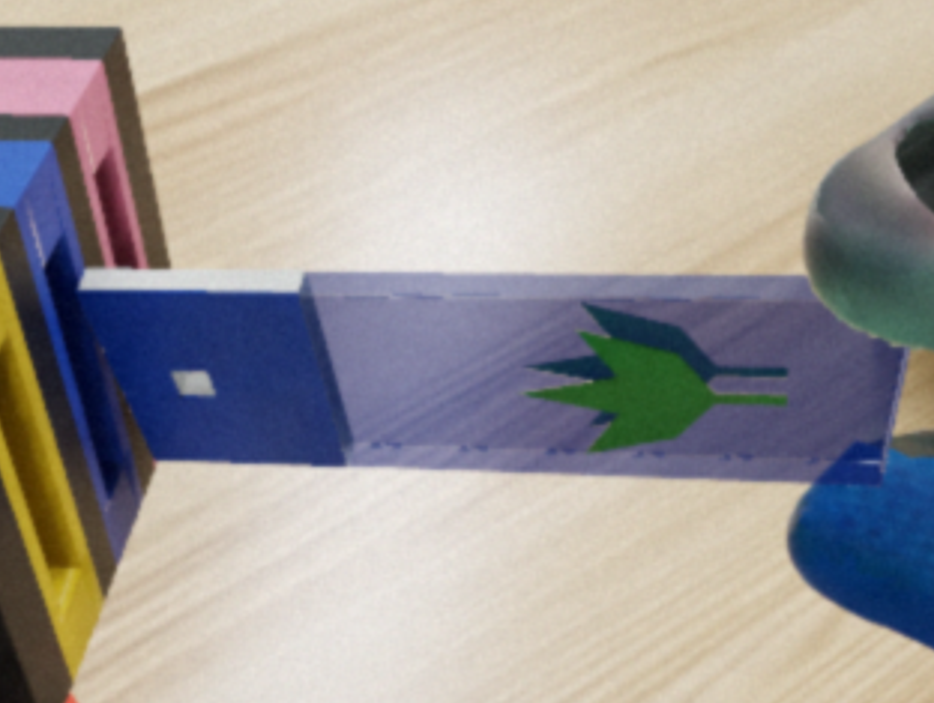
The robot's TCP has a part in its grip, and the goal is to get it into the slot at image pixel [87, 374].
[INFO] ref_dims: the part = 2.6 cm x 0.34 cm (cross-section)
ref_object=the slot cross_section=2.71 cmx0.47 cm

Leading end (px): (120, 370)
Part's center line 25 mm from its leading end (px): (357, 376)
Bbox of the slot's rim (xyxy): [46, 251, 121, 486]
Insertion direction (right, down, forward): [-0.99, -0.05, 0.14]
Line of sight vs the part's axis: 66°
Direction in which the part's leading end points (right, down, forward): [-0.98, -0.05, 0.21]
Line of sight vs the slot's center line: 69°
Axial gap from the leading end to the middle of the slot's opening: 1.4 mm
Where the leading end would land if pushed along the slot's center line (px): (107, 370)
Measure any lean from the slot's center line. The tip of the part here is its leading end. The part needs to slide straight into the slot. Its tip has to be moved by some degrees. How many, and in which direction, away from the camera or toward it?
4 degrees, toward the camera.
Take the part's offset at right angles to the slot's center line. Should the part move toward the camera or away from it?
toward
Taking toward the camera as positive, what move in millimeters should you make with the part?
5.6 mm
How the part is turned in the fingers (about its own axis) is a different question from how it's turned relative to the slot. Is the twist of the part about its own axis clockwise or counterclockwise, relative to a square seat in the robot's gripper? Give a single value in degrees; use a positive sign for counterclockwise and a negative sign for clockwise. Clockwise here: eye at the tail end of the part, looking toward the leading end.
6
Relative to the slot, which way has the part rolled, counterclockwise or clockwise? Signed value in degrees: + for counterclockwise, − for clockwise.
11
